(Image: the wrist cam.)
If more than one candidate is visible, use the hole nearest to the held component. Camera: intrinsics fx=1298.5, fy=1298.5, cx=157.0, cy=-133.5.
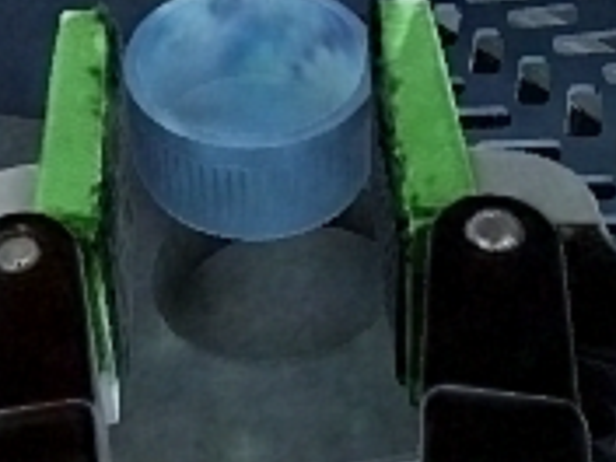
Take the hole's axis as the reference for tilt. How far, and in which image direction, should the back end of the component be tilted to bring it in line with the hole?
7.7° to the left

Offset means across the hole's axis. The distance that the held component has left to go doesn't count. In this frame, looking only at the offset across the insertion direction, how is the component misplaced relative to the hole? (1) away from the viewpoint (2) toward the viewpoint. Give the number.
2

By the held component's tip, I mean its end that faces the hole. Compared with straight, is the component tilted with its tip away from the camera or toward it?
It's tilted with its tip away from the camera.

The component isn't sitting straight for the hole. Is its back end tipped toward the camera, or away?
Toward

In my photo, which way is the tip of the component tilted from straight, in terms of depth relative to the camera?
Away from the camera
